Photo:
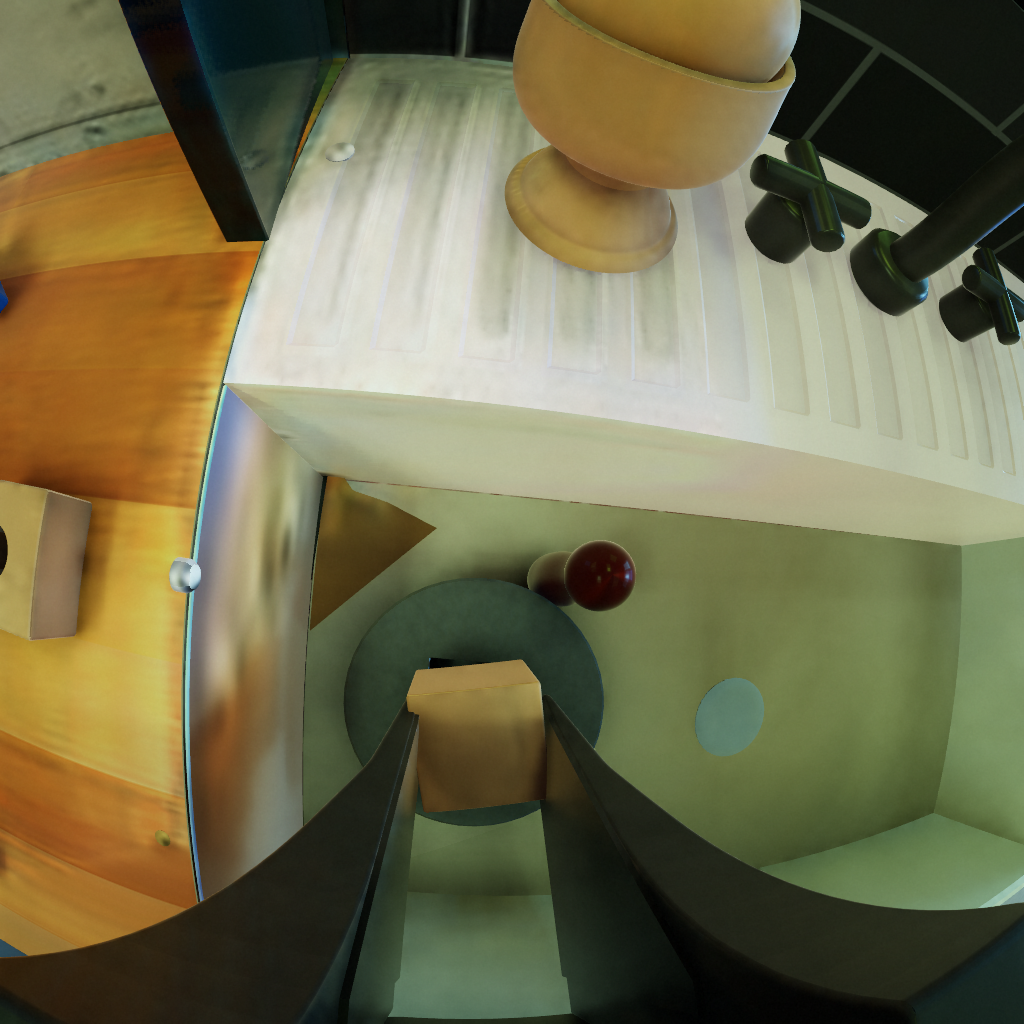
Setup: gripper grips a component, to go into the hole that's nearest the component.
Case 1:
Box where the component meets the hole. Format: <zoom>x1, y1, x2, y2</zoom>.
<zoom>390, 610, 610, 830</zoom>
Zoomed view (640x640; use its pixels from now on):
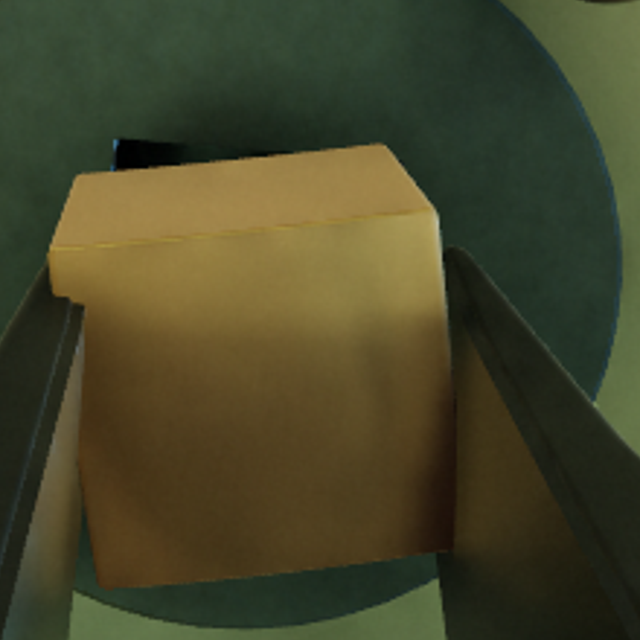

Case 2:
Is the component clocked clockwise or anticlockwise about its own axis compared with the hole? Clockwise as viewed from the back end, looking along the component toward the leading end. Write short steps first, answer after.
Across its leading end, its midline runs from (92, 320) to (401, 287)
Matched to the hole, that would run from (91, 292) to (401, 315)
So it's rolled about 11° anticlockwise
=> anticlockwise

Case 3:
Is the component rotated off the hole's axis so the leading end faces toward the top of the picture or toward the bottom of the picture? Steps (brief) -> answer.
Leading end at (247, 306)
20 mm back along its center line: (257, 372)
If it were straight, that would be at (261, 364)
The difference has a component of 8.0 px toward the bottom of the picture
At about 11.32 px/mm, that's 8.0 / 11.32 = 0.7 mm
Its back end leans asin(0.7 / 20) = 2° that way, so its leading end points toward the top of the picture
=> up

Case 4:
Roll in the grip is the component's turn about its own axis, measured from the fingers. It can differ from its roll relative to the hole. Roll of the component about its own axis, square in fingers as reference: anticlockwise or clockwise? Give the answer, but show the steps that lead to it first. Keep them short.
Across its leading end, its midline runs from (92, 320) to (401, 287)
Square in the fingers, that would run from (91, 298) to (402, 309)
So it's rolled about 9° anticlockwise
=> anticlockwise

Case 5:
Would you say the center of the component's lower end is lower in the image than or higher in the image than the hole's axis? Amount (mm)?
1.6 mm higher

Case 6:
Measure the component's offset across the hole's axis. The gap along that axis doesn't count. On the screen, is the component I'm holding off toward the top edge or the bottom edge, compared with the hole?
top

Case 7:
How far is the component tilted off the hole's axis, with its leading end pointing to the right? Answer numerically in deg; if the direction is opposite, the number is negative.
1
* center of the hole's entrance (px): (248, 289)
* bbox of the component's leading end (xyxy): [73, 141, 415, 459]
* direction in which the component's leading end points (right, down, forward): [-0.11, 0.11, 0.99]
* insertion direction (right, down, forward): [-0.12, 0.14, 0.98]
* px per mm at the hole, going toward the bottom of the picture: 9.1

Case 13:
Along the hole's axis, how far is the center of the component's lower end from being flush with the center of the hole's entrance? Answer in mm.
Hard to tell from nearly end-on: about 5 to 22 mm. A look from the side would help.
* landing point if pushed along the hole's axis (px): (240, 275)
